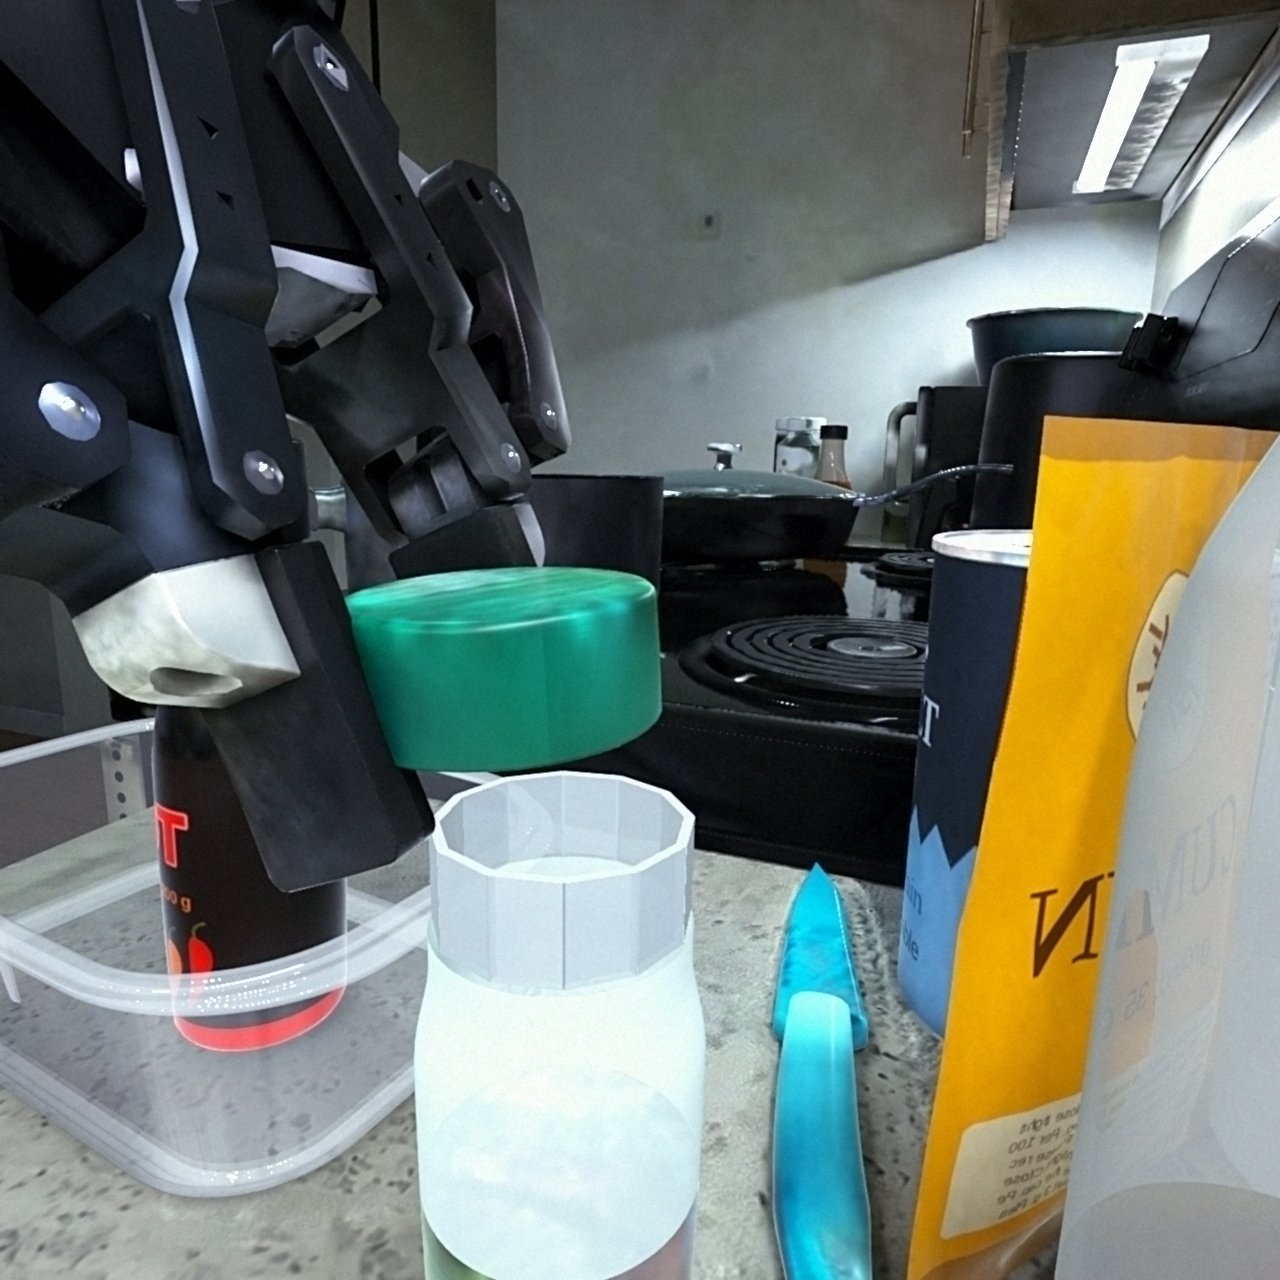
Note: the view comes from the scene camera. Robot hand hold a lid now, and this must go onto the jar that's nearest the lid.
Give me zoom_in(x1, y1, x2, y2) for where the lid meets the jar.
zoom_in(210, 410, 820, 1020)
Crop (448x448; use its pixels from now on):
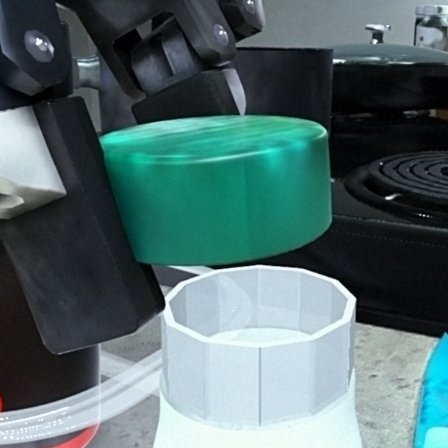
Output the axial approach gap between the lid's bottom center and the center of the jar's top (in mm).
13.9
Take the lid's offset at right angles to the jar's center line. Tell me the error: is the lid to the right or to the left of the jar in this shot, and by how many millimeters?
To the left, 7.4 millimeters
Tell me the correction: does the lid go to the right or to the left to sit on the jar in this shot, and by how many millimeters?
To the right, 7.4 millimeters
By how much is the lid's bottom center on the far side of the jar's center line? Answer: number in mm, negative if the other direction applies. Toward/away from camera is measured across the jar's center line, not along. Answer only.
2.5
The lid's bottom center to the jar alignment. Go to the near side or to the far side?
near side
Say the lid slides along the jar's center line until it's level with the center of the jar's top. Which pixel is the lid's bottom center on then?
[219, 296]
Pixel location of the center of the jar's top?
[259, 300]
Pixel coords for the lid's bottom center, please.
[218, 225]
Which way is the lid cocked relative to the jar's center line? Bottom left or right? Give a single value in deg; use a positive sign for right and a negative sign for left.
3
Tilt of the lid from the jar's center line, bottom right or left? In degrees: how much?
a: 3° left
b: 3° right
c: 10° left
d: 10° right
b
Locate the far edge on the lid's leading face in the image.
[221, 196]
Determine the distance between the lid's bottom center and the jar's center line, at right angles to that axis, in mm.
7.8
